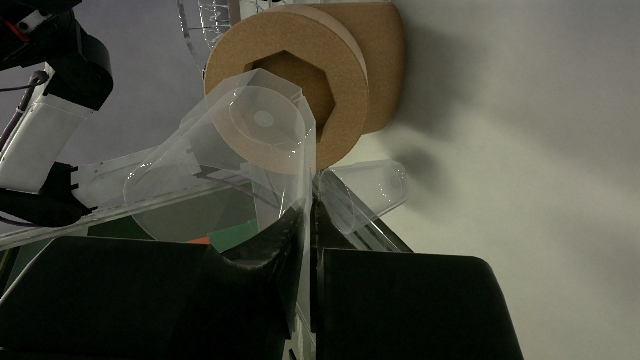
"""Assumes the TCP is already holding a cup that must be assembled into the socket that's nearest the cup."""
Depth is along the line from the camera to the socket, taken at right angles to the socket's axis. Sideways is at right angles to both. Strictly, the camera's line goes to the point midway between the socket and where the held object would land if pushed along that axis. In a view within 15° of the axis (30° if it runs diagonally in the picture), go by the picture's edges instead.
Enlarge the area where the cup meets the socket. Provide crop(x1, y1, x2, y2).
crop(130, 0, 400, 270)
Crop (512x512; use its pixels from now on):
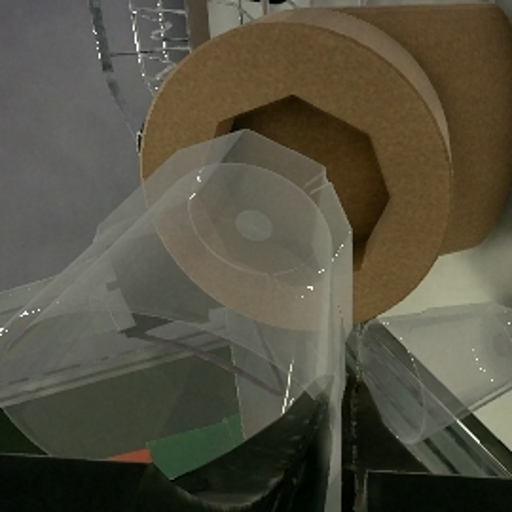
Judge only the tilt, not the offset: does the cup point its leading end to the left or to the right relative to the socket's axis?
left
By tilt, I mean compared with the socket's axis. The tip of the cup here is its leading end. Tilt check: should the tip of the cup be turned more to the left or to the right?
right
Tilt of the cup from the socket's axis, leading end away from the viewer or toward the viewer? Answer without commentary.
toward
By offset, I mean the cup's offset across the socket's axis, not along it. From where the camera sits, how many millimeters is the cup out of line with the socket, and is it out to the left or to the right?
8.3 mm, to the left
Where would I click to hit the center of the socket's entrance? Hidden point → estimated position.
(294, 201)
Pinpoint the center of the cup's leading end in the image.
(256, 219)
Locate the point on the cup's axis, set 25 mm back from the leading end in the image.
(238, 265)
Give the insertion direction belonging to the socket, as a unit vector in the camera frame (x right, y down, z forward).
[0.10, -0.57, 0.81]
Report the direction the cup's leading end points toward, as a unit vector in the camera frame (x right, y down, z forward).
[0.11, -0.72, 0.68]
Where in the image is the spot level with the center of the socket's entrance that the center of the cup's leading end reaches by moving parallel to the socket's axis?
(271, 196)
